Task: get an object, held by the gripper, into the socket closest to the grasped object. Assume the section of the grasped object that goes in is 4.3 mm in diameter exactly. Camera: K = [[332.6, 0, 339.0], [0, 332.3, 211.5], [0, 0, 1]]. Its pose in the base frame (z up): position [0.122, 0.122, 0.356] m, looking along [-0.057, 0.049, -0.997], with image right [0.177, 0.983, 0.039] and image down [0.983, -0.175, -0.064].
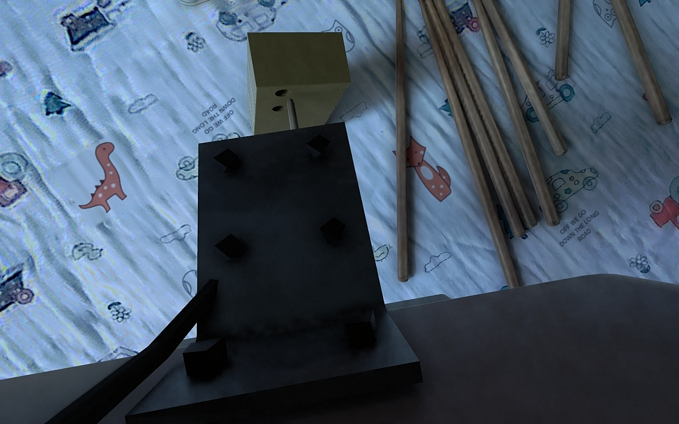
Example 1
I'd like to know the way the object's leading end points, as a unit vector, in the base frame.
[-0.99, 0.01, -0.13]

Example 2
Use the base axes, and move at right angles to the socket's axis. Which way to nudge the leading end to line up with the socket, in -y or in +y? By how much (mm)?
-y, 2.8 mm

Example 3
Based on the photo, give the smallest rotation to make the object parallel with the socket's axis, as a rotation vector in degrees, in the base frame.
[0, 7, 0]

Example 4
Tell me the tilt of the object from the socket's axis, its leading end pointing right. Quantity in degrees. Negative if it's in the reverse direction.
1

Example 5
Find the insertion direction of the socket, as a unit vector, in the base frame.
[-1.00, 0.00, 0.00]

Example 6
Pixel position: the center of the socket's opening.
[282, 93]

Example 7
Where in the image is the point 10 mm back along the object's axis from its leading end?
[293, 118]

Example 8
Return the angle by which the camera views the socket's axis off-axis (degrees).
66°

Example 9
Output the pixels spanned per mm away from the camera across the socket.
0.9

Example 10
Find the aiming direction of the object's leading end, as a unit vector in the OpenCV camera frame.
[-0.17, -0.97, 0.18]

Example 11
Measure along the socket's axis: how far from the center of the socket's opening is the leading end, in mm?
3.3 mm

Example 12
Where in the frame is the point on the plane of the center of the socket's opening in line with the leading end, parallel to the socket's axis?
[288, 93]

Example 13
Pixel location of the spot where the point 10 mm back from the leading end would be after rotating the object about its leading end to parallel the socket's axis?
[293, 119]
